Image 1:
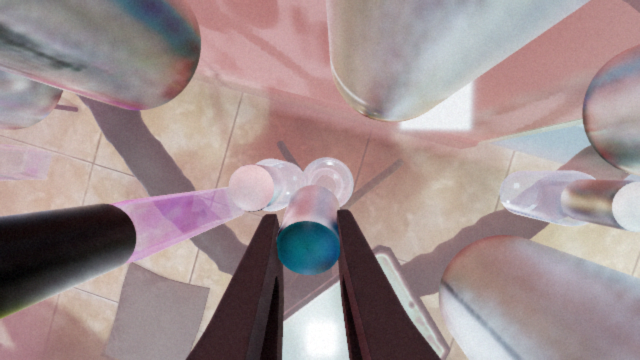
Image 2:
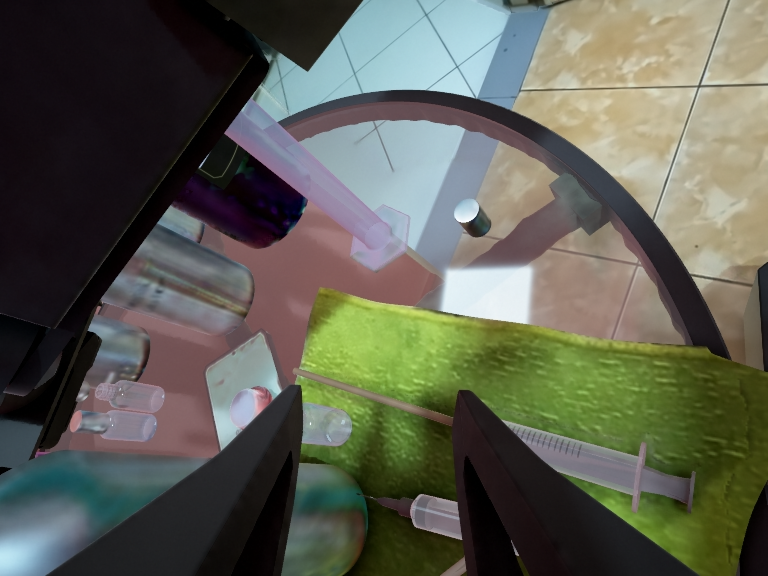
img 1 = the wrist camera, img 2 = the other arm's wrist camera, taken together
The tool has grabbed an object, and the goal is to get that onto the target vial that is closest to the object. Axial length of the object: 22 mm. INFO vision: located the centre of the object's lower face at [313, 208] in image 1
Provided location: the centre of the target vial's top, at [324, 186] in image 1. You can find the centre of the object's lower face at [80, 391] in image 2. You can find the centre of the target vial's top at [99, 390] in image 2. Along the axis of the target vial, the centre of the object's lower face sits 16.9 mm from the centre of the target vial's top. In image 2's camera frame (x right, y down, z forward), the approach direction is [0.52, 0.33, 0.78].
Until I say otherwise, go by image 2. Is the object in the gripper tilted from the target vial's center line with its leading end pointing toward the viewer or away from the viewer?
Away
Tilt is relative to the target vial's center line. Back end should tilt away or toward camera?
away
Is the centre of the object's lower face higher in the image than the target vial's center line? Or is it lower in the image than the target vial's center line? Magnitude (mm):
2.8 mm lower
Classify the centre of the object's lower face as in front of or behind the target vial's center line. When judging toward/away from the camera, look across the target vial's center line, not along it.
In front
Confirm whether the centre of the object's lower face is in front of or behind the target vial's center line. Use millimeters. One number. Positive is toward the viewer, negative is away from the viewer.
6.4
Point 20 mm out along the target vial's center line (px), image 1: [321, 189]
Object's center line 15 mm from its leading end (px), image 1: [309, 234]
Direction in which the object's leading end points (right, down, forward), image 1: [0.05, -0.37, 0.93]
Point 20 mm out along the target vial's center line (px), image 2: [73, 386]
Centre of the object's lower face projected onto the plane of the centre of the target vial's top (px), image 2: [102, 394]
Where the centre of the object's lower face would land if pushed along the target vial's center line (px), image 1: [317, 203]
